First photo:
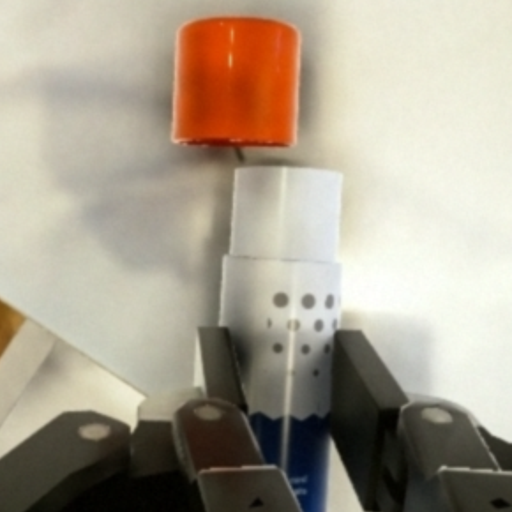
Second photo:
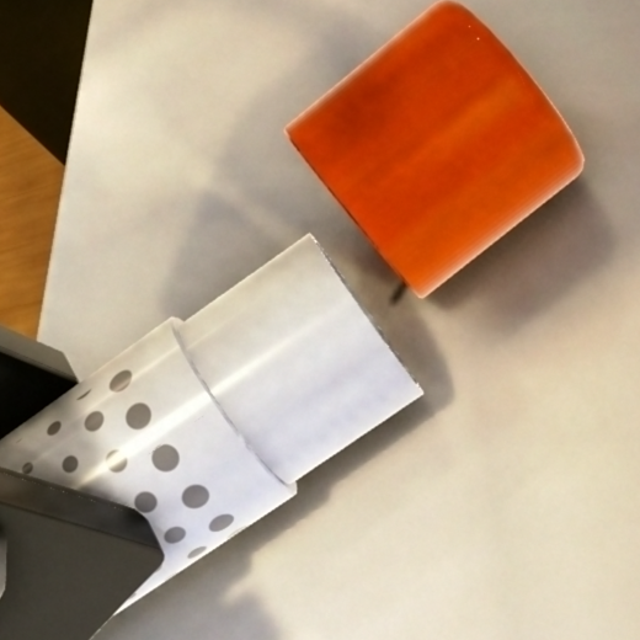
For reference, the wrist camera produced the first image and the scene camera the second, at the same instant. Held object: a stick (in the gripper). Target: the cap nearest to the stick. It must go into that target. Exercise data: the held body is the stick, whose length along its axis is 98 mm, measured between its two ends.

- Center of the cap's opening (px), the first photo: [233, 143]
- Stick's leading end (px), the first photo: [288, 172]
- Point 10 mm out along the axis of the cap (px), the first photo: [231, 189]
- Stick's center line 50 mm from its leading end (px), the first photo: [274, 395]
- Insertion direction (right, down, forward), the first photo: [0.04, -0.99, -0.10]
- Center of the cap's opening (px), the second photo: [351, 214]
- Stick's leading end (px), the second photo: [366, 312]
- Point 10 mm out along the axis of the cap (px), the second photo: [287, 265]
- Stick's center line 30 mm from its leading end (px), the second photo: [163, 453]
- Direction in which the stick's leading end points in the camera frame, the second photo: [0.79, -0.56, -0.24]
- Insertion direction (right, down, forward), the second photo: [0.75, -0.61, -0.27]
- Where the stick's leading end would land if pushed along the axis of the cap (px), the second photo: [405, 282]
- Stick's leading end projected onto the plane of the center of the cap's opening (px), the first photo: [289, 146]
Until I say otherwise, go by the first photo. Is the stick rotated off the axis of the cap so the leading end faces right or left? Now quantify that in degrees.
Right, 0.8°
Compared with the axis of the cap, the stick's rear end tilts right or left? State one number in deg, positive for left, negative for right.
+0.8
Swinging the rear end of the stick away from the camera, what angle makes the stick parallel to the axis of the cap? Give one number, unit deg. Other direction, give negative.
+4.0
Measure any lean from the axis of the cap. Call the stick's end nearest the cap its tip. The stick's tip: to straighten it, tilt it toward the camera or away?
Toward, by 4.0°.
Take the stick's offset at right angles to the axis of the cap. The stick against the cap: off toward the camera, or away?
away
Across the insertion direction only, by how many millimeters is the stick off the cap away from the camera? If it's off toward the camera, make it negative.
+3.3 mm
